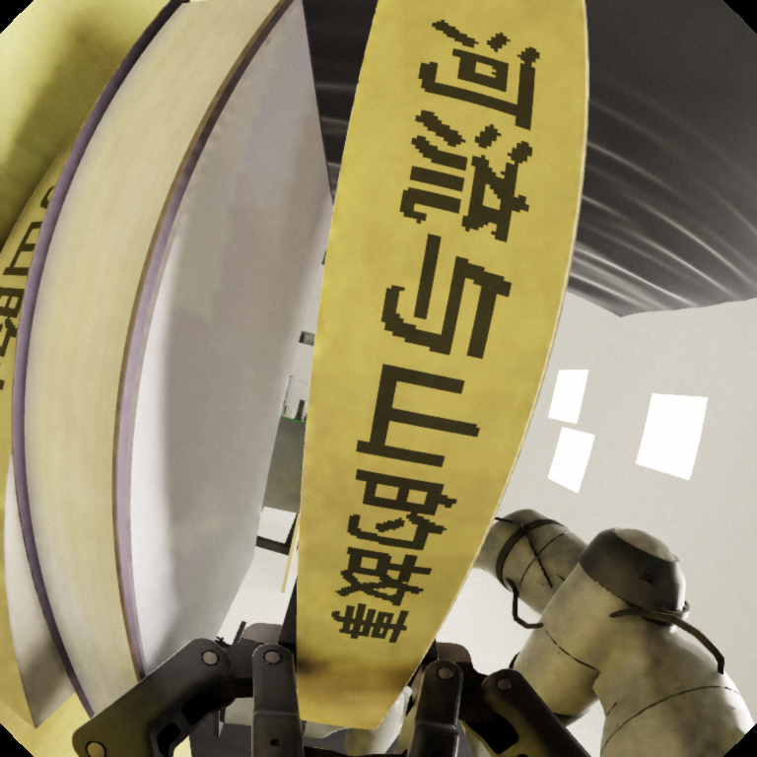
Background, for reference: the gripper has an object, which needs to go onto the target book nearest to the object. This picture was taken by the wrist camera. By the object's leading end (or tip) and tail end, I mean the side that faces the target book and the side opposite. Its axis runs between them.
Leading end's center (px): [350, 403]
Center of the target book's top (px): [243, 429]
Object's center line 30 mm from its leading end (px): [421, 415]
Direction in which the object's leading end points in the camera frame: [-0.98, -0.17, 0.01]
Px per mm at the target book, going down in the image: 2.5
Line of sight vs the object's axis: 85 deg
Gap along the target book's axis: 0.0386 m
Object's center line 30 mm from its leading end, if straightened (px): [419, 420]
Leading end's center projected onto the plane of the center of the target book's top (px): [263, 379]
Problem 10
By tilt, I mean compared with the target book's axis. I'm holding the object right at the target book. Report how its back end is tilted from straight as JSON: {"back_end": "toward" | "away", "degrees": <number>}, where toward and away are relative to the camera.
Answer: {"back_end": "toward", "degrees": 6}
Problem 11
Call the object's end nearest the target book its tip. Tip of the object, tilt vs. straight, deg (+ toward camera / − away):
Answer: -6°
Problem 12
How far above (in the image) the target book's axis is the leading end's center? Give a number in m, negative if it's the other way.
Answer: +0.0220
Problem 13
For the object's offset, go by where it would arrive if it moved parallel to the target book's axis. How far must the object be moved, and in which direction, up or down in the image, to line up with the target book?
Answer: 22.0 mm down
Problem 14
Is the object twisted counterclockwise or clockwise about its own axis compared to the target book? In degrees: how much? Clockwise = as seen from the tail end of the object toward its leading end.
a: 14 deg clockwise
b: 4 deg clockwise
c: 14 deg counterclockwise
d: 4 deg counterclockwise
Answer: c
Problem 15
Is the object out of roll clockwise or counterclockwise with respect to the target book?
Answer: Counterclockwise
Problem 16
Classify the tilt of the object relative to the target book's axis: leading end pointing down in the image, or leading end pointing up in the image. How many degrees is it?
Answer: Down, 4 deg
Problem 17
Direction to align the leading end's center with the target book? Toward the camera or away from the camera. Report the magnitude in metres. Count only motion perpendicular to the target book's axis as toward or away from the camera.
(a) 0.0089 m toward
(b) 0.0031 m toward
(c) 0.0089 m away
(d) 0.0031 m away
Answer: a
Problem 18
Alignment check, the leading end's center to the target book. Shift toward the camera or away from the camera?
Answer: Toward
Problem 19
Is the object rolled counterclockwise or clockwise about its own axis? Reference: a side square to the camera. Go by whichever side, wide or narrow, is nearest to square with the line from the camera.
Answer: Counterclockwise
